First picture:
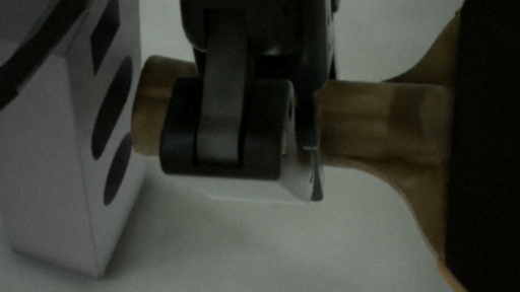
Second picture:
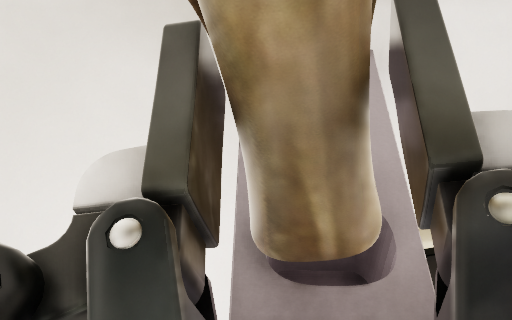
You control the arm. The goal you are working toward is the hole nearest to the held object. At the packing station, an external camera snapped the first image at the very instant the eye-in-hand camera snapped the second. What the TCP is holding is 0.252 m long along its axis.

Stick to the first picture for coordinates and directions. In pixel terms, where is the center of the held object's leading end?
(143, 105)

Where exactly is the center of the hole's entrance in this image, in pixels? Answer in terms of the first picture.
(112, 107)

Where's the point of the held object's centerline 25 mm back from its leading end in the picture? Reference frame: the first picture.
(217, 112)

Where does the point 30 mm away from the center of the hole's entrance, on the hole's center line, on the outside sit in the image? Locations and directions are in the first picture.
(199, 135)

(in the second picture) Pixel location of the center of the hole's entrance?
(329, 240)

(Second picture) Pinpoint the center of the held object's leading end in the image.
(315, 218)

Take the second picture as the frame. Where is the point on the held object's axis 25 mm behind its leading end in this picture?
(307, 161)

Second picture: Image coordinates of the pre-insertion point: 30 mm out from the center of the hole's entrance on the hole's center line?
(340, 160)

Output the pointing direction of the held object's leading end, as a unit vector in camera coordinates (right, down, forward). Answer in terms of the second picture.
[0.15, 0.59, 0.79]

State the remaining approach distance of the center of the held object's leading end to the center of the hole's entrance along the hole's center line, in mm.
8.9 mm

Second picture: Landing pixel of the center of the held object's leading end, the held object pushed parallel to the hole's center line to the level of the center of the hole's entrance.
(312, 239)

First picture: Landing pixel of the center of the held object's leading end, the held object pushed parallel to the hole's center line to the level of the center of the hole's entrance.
(117, 97)

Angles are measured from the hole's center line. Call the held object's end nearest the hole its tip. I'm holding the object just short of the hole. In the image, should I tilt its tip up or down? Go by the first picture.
Up

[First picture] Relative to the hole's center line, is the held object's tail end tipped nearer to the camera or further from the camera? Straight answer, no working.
Nearer

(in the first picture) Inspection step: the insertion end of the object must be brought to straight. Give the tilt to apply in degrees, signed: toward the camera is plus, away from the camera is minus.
4°

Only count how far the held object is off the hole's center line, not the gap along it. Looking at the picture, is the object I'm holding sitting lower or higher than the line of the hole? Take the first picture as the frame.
higher

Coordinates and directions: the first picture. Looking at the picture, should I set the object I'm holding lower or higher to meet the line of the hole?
lower
